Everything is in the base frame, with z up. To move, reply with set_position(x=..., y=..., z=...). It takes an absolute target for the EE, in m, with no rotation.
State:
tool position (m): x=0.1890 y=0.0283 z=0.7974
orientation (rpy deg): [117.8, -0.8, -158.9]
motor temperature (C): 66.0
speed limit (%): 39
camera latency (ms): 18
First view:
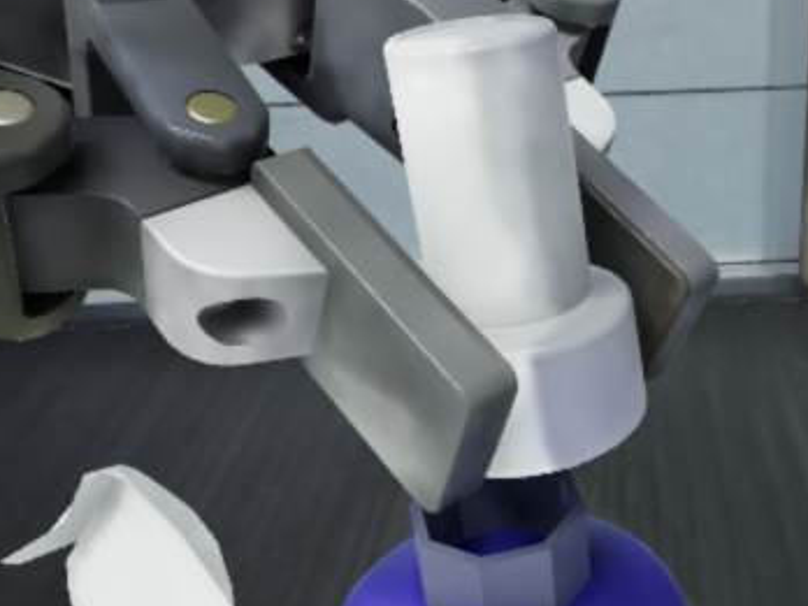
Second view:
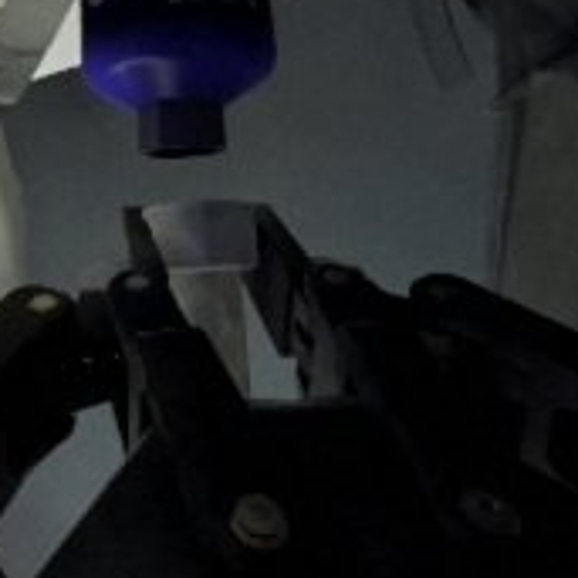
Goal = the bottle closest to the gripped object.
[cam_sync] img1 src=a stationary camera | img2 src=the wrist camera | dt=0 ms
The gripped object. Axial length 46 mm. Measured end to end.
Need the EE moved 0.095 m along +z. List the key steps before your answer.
Now at x=0.1890 y=0.0283 z=0.7974
Move by x=0.0000 y=0.0000 z=0.0950
x: 0.1890 + 0.0000 = 0.1890
y: 0.0283 + 0.0000 = 0.0283
z: 0.7974 + 0.0950 = 0.8924
Answer: set_position(x=0.1890, y=0.0283, z=0.8924)
